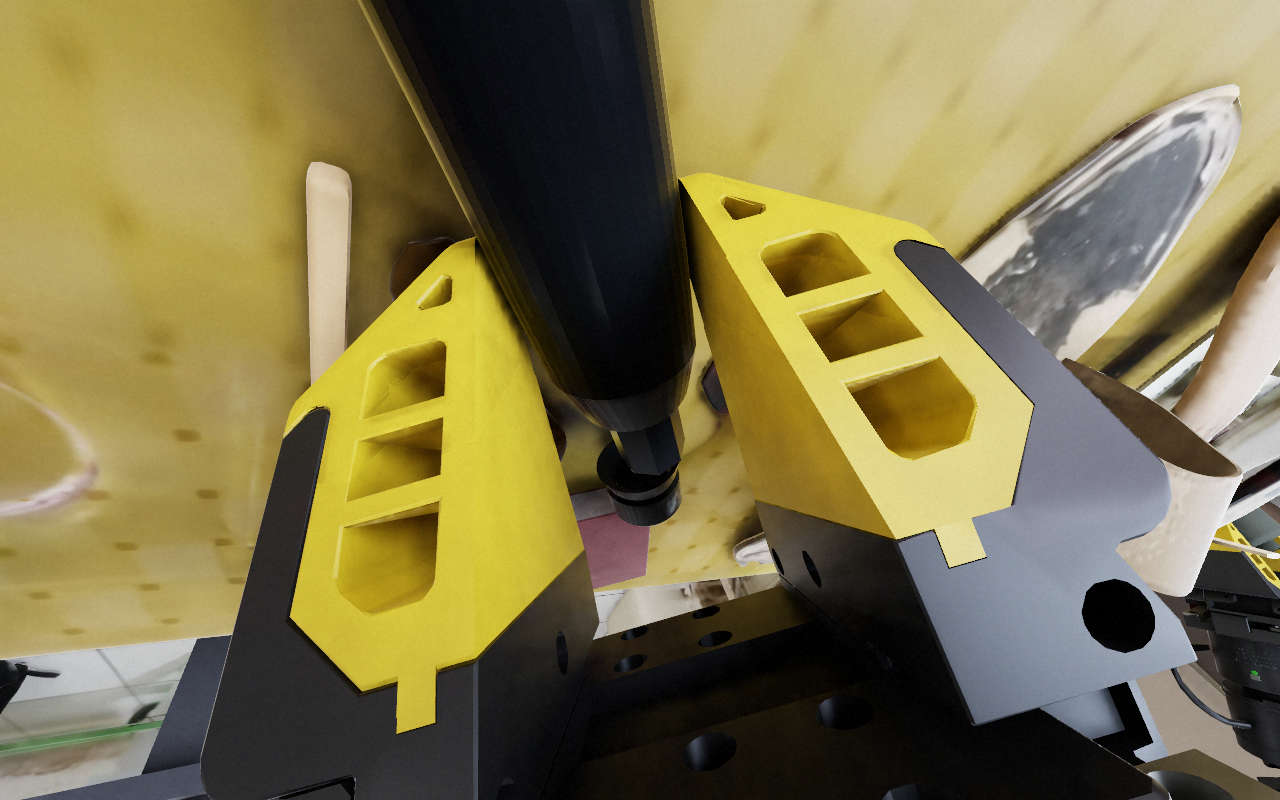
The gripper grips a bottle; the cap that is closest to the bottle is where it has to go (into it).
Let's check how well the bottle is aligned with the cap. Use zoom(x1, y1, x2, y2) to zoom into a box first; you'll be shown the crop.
zoom(480, 200, 800, 520)
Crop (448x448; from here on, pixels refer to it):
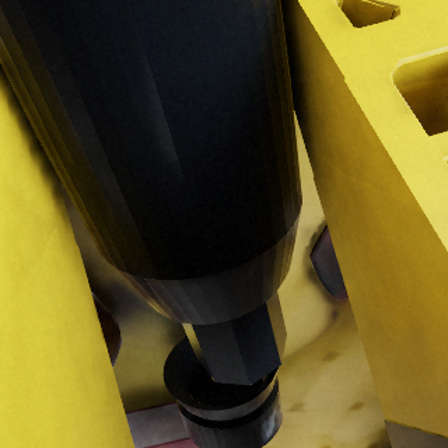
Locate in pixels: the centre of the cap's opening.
x=222, y=363
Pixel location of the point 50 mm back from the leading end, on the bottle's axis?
x=180, y=144
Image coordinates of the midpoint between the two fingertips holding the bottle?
x=143, y=34
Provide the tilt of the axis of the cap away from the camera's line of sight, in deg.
37°
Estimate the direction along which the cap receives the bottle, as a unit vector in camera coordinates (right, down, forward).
[0.13, 0.69, 0.72]
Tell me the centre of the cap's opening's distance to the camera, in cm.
13.5 cm
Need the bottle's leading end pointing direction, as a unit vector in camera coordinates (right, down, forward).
[0.20, 0.67, 0.72]
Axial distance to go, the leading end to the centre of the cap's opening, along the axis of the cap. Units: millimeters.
10.1 mm
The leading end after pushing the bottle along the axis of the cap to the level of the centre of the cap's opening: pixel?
x=247, y=375
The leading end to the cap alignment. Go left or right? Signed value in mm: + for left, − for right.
4.8
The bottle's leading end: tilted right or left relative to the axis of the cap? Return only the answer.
right
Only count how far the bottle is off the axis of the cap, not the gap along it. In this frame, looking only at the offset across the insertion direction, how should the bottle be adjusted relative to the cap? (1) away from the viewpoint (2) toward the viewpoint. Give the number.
1
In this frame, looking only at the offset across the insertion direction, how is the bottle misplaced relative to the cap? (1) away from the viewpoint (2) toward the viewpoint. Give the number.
2
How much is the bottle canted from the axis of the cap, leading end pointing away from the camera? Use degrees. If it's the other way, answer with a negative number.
0
